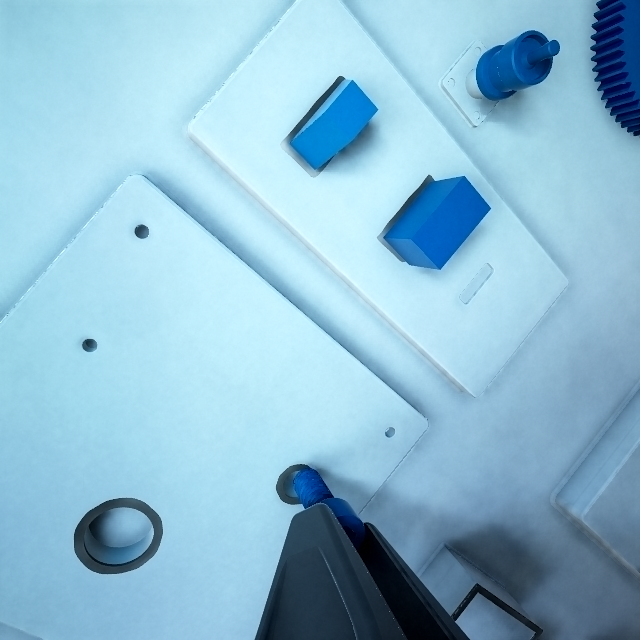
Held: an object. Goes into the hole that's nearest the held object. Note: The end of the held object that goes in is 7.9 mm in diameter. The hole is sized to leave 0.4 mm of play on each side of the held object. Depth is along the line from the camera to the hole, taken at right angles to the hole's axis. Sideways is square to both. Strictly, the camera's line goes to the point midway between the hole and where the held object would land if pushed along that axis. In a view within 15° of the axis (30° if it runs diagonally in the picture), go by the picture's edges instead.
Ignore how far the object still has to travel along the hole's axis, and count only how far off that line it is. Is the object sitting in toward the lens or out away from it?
in
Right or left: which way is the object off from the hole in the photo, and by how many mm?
Right, 2.7 mm
